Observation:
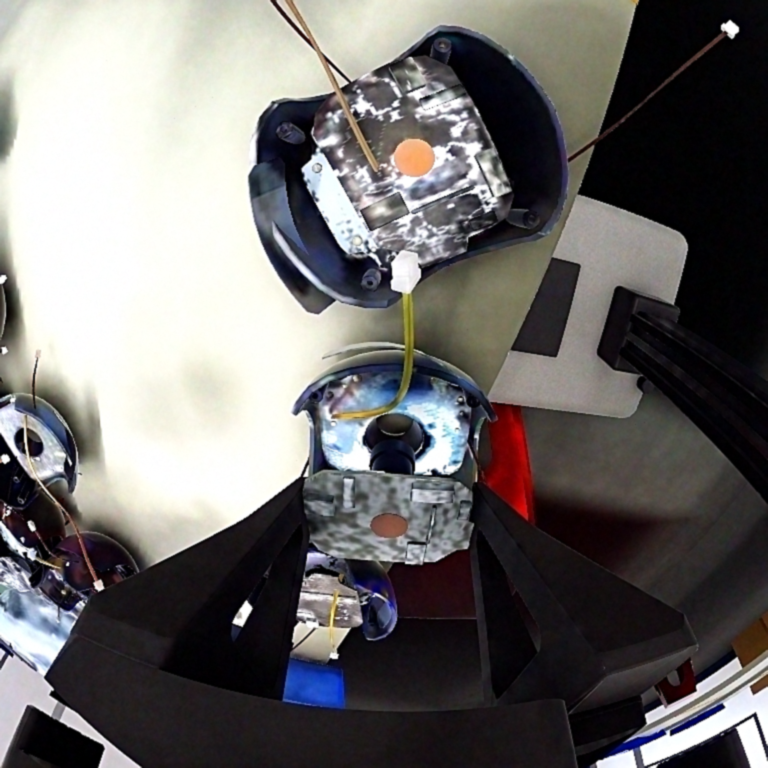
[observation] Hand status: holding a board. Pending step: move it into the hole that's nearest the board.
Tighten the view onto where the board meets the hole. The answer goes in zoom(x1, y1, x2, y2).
zoom(280, 370, 490, 580)
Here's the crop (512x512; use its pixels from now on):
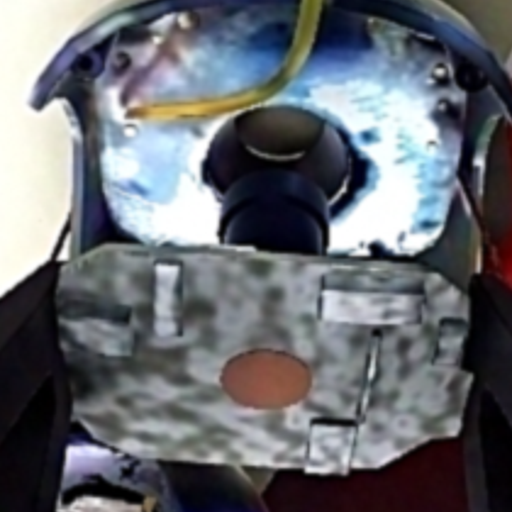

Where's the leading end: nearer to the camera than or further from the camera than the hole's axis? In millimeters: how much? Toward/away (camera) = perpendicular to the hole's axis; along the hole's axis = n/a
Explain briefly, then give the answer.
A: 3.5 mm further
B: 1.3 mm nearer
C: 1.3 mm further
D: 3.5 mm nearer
Leading end at (275, 210), hole at (277, 167)
Gap along the axis ≈ 16.2 mm
Pushed straight in, it lands at (278, 149)
Its miss has a component of 17.7 px nearer to the camera
Scale that way ≈ 5.02 px/mm
Offset = 17.7 / 5.02 = 3.5 mm
So: D

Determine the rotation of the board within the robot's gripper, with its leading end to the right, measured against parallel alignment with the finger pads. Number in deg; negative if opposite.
+1

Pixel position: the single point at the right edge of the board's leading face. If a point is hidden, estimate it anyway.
(329, 212)
